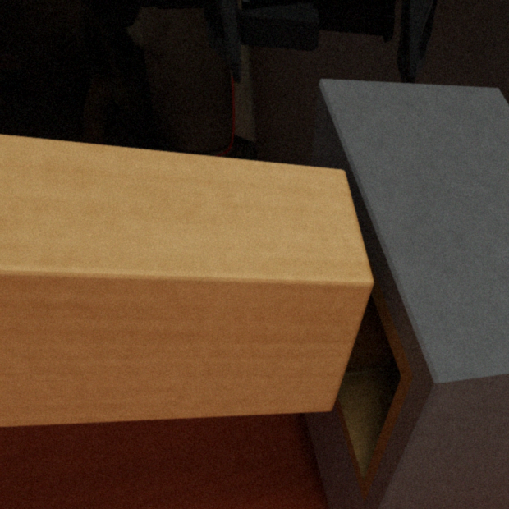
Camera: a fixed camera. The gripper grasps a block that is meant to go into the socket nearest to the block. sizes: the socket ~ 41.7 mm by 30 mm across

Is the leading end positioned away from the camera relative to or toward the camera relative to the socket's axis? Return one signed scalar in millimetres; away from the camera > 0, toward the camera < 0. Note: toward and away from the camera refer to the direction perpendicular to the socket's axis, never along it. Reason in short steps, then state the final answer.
Leading end at (338, 300), socket at (360, 375)
Gap along the axis ≈ 5.0 mm
Pushed straight in, it lands at (363, 298)
Its miss has a component of 12.5 px toward the camera
Scale that way ≈ 1.4 px/mm
Offset = 12.5 / 1.4 = 8.9 mm
Answer: -8.9
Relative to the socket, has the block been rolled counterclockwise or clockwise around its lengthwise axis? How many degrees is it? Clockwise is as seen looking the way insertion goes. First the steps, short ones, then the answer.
Across its leading end, its midline runs from (327, 249) to (351, 357)
Matched to the socket, that would run from (327, 249) to (351, 356)
So it's rolled about 0°
Answer: 0°
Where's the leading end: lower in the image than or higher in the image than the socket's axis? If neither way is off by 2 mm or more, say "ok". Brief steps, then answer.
Leading end at (338, 300), socket at (360, 375)
Gap along the axis ≈ 5.0 mm
Pushed straight in, it lands at (363, 298)
Its miss has a component of 76.3 px up in the image
Scale that way ≈ 4.99 px/mm
Offset = 76.3 / 4.99 = 15.3 mm
Answer: Higher
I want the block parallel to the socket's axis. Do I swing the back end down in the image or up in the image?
Down
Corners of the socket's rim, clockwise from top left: (356, 250), (401, 376), (363, 481), (331, 374)
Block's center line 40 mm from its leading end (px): (104, 295)
